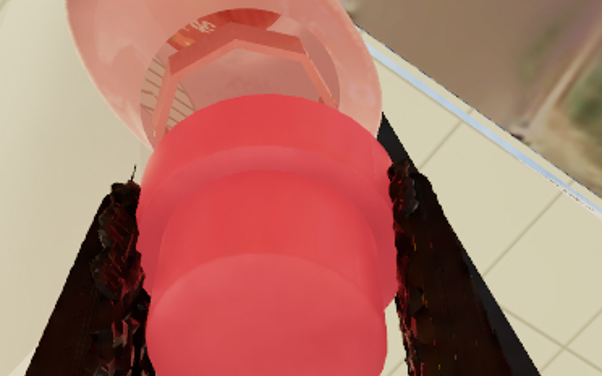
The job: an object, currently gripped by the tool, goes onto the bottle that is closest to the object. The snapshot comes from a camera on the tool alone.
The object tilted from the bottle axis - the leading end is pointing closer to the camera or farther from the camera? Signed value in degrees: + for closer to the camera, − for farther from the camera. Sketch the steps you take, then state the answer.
Leading end at (269, 207)
20 mm back along its center line: (266, 308)
If it were straight, that would be at (295, 295)
The difference has a component of 6.5 px farther from the camera
At about 6.83 px/mm, that's 6.5 / 6.83 = 1.0 mm
Its back end leans asin(1.0 / 20) = 3° that way, so its leading end points closer to the camera
=> 3
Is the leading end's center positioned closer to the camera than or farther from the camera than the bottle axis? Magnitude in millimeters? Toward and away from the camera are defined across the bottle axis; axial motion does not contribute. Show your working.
Leading end at (269, 207), bottle at (246, 125)
Gap along the axis ≈ 25.6 mm
Pushed straight on, it lands at (245, 124)
Its miss has a component of 0.9 px closer to the camera
Scale that way ≈ 5.45 px/mm
Offset = 0.9 / 5.45 = 0.2 mm
=> 0.2 mm closer
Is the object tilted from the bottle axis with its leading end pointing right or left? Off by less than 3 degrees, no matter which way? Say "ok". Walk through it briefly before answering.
Leading end at (269, 207)
20 mm back along its center line: (266, 308)
If it were straight, that would be at (295, 295)
The difference has a component of 31.0 px left
At about 8.33 px/mm, that's 31.0 / 8.33 = 3.7 mm
Its back end leans asin(3.7 / 20) = 11° that way, so its leading end points right
=> Right
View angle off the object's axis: 37 degrees
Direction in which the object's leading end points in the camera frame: [0.08, -0.46, 0.88]
